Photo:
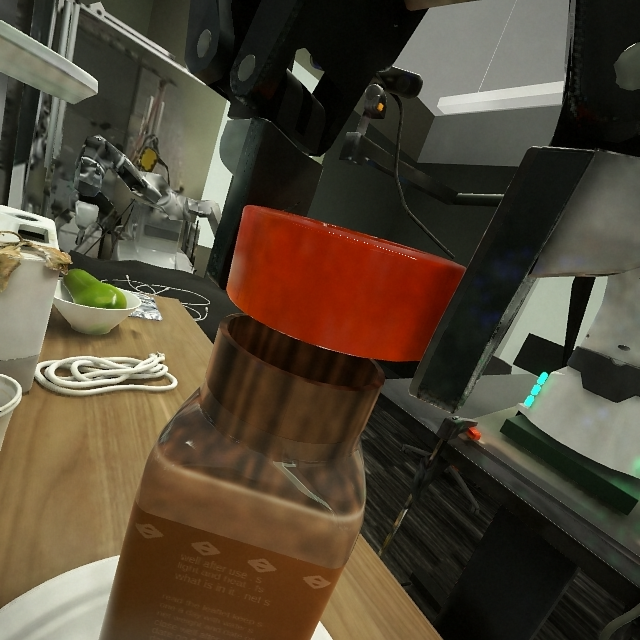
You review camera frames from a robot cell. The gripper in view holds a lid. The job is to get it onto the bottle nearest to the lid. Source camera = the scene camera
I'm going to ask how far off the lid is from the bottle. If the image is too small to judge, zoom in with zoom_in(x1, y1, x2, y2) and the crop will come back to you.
zoom_in(170, 150, 480, 460)
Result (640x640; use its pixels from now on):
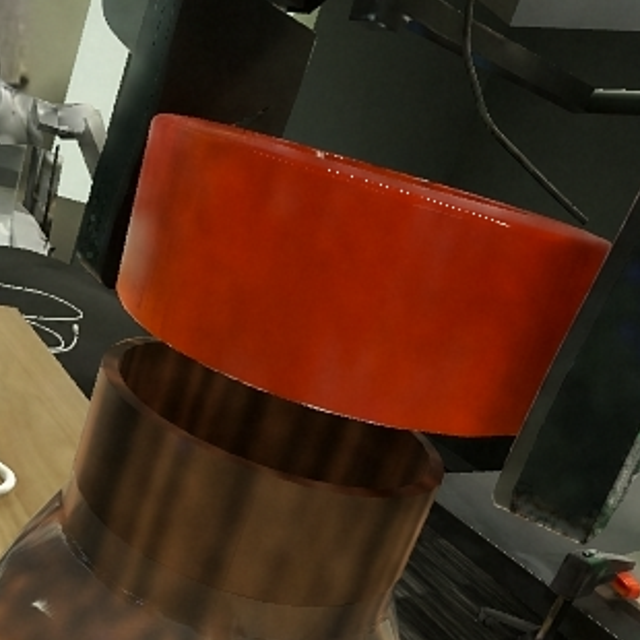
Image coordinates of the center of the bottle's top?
x=279, y=402
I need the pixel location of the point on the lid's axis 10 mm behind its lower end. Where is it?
x=366, y=236
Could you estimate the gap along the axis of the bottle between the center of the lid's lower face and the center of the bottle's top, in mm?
9 mm
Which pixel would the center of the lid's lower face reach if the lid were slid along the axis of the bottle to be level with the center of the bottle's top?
x=306, y=413
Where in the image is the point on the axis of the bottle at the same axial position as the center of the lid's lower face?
x=310, y=320
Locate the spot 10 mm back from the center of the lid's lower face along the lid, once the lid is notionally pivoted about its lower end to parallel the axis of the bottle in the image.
x=373, y=238
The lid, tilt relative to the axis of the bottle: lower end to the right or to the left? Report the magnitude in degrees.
right, 4 deg
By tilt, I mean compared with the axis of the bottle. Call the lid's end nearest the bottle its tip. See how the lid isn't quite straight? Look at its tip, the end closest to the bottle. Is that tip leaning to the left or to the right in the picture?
Right
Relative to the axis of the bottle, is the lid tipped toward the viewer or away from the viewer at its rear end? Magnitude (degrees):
toward, 5 deg
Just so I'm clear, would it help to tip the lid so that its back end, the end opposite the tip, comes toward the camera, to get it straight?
No
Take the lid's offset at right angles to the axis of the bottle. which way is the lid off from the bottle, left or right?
right
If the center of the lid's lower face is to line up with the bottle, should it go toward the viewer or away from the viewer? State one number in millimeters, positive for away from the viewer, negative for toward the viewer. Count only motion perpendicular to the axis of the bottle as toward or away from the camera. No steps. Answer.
0
